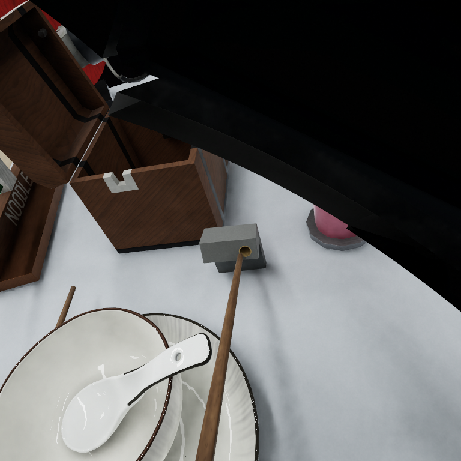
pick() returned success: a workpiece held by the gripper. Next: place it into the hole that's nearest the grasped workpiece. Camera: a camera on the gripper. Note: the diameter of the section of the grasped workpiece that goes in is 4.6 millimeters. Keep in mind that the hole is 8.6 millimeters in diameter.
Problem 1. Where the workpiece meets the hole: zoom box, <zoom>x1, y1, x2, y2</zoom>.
<zoom>190, 180, 290, 280</zoom>
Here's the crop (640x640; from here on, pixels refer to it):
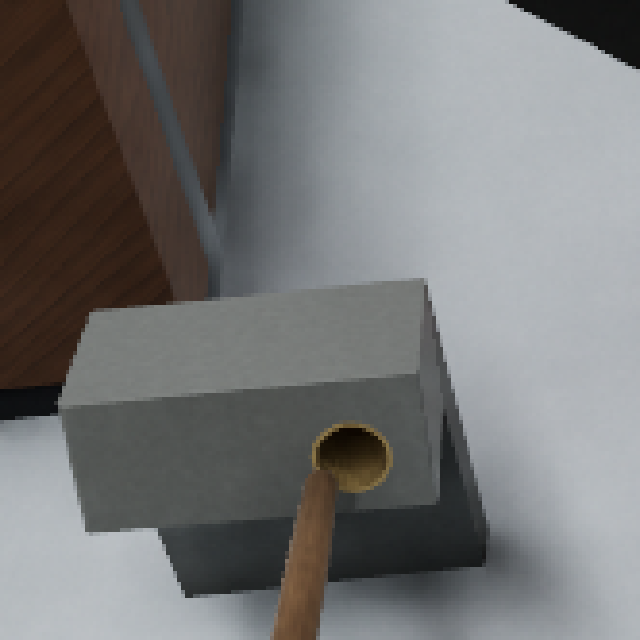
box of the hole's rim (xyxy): [316, 426, 387, 488]
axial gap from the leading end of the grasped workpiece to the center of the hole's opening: 1.2 mm
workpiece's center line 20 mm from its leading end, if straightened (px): (309, 570)
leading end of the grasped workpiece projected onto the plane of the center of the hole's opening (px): (322, 477)
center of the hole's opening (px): (352, 457)
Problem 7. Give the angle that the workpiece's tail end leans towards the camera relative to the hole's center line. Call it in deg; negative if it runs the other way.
3
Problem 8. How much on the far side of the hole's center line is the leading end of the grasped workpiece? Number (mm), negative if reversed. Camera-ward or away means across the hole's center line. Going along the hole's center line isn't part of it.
3.4
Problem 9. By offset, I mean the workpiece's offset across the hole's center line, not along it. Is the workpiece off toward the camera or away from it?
away
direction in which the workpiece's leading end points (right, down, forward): [0.11, -0.40, 0.91]
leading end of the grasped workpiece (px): (321, 482)
